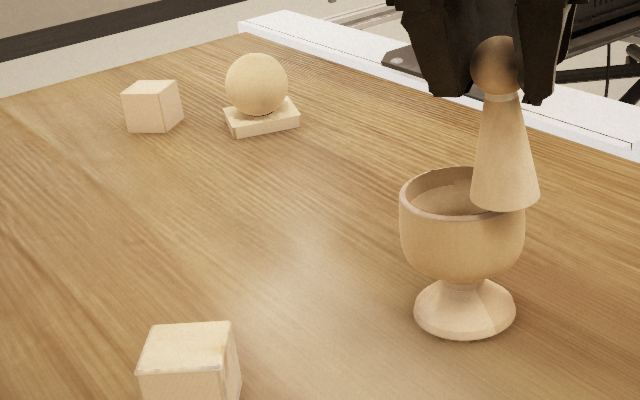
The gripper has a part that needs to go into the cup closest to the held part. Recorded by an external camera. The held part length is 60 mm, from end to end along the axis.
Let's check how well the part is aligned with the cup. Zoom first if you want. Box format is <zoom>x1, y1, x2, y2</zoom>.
<zoom>310, 0, 640, 330</zoom>
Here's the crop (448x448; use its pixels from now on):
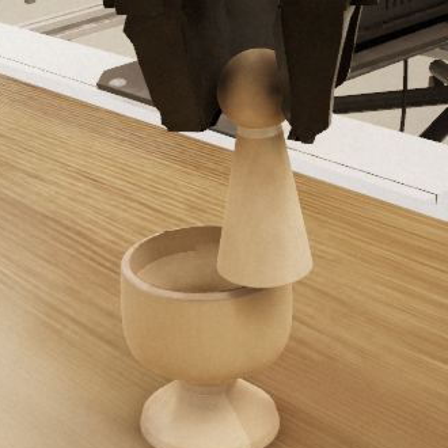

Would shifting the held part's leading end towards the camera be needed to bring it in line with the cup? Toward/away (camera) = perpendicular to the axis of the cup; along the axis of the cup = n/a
no

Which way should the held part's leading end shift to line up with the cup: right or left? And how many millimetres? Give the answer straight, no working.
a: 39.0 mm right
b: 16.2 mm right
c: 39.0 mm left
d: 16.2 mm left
d

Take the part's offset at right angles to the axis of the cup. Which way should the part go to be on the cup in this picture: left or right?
left

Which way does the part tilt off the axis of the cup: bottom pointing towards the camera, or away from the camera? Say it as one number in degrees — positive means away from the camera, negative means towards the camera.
2.2

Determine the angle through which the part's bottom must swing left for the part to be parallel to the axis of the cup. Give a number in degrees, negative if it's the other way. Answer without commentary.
1.0
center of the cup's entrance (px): (204, 258)
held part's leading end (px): (264, 265)
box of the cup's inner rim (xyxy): [129, 227, 280, 294]
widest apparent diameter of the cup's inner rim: 151 px
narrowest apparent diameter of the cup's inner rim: 66 px
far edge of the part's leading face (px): (262, 243)
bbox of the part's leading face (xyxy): [217, 243, 312, 288]
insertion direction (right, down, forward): [0.11, 0.89, 0.44]
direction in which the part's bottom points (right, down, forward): [0.13, 0.87, 0.47]
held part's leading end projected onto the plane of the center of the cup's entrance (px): (264, 282)
